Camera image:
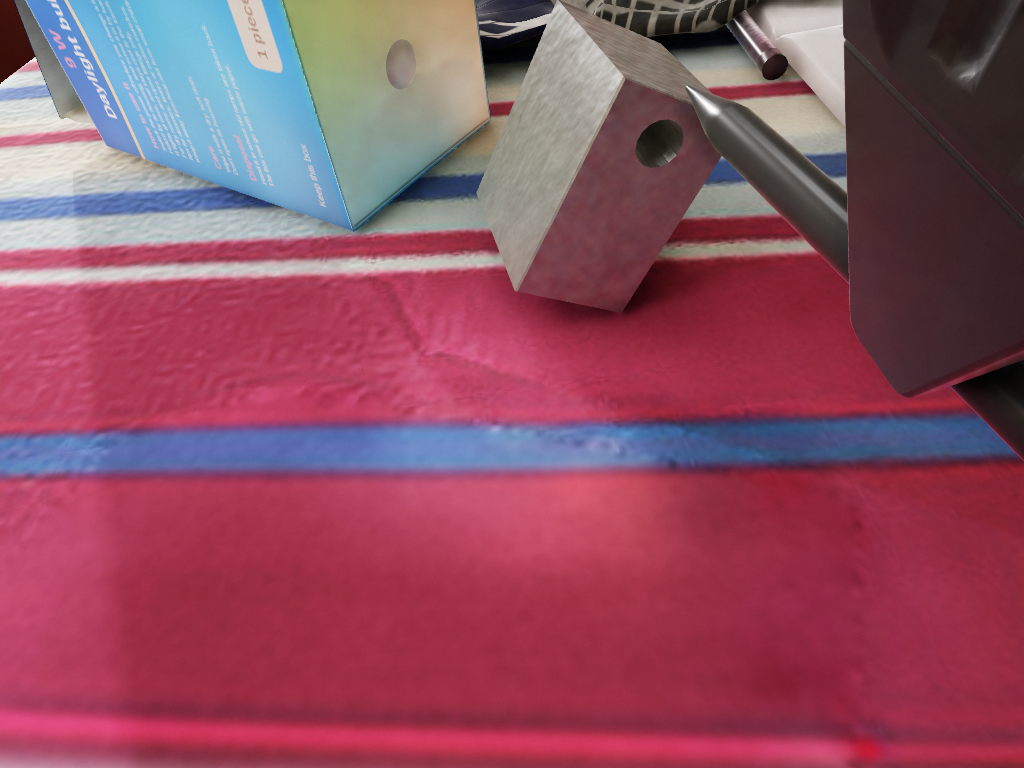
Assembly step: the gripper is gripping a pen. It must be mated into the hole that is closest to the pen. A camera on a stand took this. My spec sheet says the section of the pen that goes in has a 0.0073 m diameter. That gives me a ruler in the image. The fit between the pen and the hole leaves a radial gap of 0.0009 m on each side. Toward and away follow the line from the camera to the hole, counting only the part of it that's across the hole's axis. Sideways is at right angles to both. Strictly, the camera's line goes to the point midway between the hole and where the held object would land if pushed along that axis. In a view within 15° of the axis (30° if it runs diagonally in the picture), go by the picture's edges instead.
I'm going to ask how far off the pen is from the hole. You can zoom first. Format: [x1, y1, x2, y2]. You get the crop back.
[580, 0, 840, 260]
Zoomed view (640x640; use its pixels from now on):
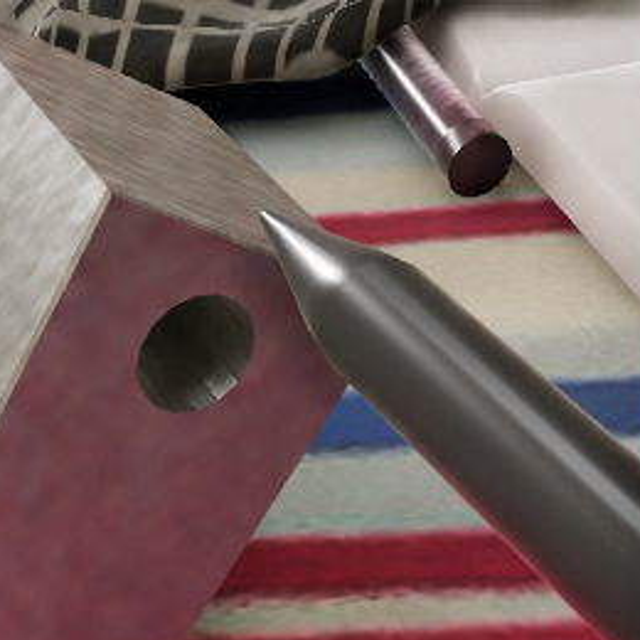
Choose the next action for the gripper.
Shift the pen 9.4 mm to the left and 4.7 mm further from the camera. Then push it straight in.
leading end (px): (265, 216)
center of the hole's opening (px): (195, 354)
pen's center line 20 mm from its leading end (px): (404, 345)
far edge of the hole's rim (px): (229, 390)
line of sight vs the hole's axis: 37°
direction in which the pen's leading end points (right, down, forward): [-0.25, -0.69, 0.68]
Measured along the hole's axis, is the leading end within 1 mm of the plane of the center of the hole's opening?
yes
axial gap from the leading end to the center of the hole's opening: 0.3 mm
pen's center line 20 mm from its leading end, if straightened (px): (398, 351)
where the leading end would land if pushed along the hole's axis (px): (263, 214)
